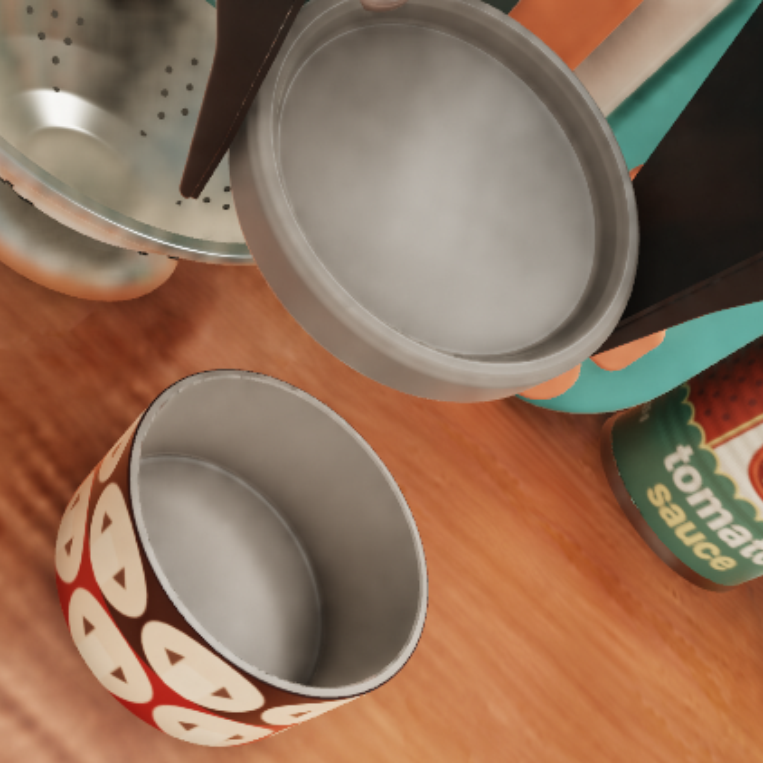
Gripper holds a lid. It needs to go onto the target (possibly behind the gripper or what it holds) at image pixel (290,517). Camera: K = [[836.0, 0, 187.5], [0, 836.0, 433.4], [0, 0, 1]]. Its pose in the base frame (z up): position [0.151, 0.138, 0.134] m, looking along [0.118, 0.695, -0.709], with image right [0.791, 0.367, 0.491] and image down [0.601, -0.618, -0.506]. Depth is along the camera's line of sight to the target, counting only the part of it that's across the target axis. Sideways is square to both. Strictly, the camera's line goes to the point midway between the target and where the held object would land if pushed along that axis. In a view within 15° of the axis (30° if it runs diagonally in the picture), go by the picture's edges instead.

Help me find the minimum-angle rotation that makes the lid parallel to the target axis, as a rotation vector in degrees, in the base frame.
[-22, 1, 0]
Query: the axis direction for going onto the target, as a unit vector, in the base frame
[0.00, 0.00, -1.00]
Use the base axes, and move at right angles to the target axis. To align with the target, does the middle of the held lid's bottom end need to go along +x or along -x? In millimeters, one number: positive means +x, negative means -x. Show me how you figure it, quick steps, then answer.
Move down in the image ≈ 24.2 mm, along [0.96, -0.27, 0.00]
Move farther from the camera ≈ -23.5 mm, along [0.27, 0.96, 0.00]
x: 24.2 × 0.96 + -23.5 × 0.27 = 16.9 mm
Final answer: 16.9
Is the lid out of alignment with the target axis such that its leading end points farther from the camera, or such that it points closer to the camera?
Farther
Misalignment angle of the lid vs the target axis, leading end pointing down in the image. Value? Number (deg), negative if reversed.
-5
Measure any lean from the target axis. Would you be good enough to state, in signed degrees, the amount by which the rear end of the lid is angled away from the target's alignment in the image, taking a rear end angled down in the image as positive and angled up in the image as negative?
+5°
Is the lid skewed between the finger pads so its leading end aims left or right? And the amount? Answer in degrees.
Right, 1 degree
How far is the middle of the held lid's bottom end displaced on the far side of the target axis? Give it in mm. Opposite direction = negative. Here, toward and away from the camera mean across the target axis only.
23.5
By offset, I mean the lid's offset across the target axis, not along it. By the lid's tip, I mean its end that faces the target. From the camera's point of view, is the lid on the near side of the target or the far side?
The far side.
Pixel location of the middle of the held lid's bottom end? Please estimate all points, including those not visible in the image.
(425, 200)
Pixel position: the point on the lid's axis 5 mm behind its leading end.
(443, 184)
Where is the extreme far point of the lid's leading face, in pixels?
(543, 113)
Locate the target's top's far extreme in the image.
(365, 437)
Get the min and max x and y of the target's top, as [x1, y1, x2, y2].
[128, 366, 428, 700]
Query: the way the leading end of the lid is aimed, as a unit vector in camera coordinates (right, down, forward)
[-0.31, 0.25, 0.92]
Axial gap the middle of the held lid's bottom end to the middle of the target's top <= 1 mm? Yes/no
No
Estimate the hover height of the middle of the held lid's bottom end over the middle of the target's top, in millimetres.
45.5 mm
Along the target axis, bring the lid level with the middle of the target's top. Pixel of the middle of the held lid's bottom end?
(264, 364)
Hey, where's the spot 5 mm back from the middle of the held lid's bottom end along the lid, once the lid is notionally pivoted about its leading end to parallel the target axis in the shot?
(447, 177)
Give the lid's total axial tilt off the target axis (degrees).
22 degrees
